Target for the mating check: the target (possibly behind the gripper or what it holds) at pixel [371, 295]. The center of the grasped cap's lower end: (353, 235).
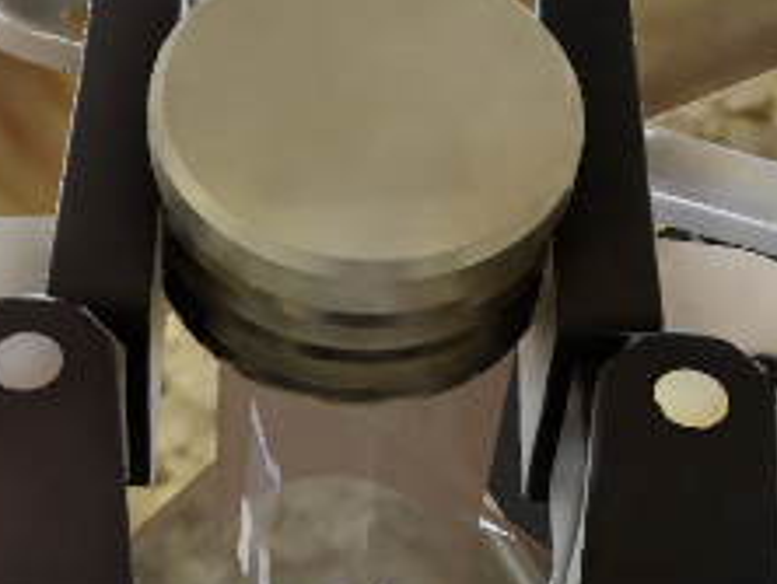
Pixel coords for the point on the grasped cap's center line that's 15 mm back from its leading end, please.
(366, 110)

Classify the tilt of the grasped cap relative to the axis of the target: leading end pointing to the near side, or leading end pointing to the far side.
far side

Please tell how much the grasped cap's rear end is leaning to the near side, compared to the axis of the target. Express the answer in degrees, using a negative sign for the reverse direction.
5.0

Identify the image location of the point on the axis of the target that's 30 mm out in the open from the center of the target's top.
(404, 28)

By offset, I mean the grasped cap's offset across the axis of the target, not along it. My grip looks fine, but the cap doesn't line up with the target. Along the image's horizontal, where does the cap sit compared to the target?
To the left of it.

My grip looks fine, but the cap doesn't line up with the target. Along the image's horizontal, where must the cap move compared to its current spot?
To the right of it.

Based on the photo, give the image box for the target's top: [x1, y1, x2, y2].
[221, 185, 521, 418]

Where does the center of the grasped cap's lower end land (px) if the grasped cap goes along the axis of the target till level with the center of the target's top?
(343, 329)

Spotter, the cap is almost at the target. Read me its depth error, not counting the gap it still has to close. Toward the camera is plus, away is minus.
+3.8 mm

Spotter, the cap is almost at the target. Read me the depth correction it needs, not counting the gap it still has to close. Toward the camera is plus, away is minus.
-3.8 mm

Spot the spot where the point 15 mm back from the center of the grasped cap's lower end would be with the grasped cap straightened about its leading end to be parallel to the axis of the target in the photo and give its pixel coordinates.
(368, 97)

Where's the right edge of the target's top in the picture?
(523, 313)

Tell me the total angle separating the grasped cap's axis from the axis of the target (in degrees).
5.0 deg
